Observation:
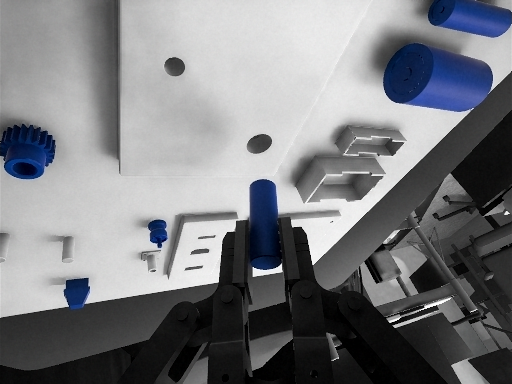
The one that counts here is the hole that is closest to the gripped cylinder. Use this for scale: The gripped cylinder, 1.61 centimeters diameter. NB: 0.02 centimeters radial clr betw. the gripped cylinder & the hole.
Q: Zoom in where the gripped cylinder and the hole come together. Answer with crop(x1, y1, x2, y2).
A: crop(170, 110, 360, 300)
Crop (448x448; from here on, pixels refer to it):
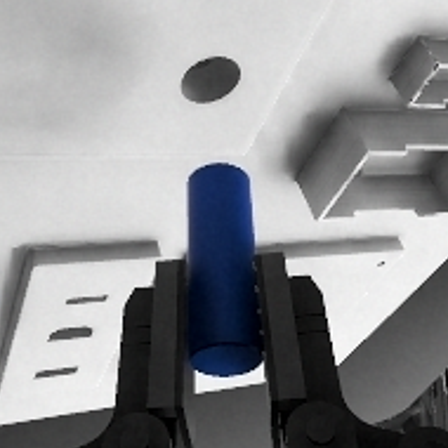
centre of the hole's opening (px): [210, 81]
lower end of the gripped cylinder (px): [218, 182]
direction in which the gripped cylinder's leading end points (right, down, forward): [-0.02, -0.78, 0.63]
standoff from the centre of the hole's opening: 28.2 mm
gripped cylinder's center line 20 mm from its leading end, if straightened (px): [243, 247]
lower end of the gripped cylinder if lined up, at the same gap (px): [243, 159]
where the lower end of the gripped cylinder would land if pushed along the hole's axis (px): [188, 103]
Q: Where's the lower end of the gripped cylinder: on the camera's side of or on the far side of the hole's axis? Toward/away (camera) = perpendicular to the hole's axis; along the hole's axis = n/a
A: far side
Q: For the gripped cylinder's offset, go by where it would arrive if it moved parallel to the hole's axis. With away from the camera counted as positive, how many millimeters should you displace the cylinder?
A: -5.1 mm
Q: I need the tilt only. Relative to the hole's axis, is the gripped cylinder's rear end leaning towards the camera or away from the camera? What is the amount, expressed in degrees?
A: 8° towards
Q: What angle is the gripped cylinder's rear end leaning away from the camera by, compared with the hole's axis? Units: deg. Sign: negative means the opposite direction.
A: -8
